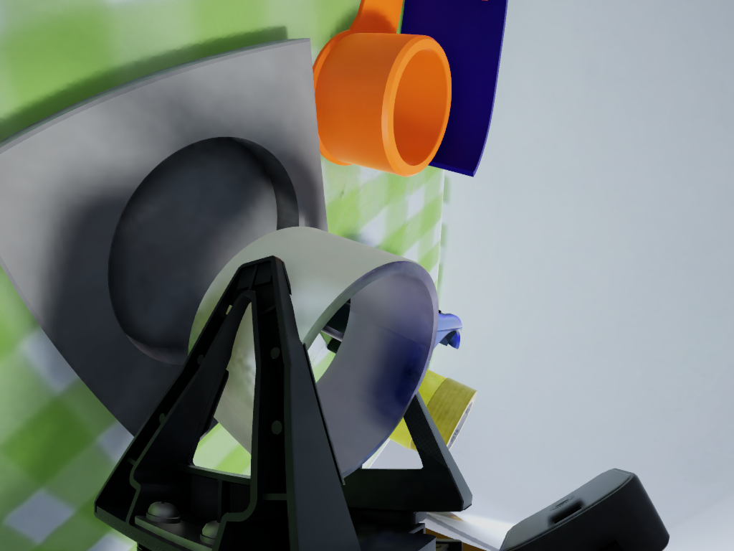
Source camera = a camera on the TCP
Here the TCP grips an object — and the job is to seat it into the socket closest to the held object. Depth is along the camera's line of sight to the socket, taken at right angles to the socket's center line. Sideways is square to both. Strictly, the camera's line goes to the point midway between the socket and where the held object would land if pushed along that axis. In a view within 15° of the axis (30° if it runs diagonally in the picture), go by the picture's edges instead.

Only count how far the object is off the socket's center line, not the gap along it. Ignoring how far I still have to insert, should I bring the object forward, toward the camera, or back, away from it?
I should bring it forward.
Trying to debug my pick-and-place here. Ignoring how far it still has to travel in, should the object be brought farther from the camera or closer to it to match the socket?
Closer
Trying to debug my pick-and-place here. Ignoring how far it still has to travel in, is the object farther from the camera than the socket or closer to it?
Farther
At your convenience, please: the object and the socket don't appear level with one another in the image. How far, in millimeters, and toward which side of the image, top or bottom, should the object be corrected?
Toward the top, 12.3 mm
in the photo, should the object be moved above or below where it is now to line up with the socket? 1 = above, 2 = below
1
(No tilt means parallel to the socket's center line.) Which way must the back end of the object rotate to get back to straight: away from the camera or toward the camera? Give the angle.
Away from the camera, 8°
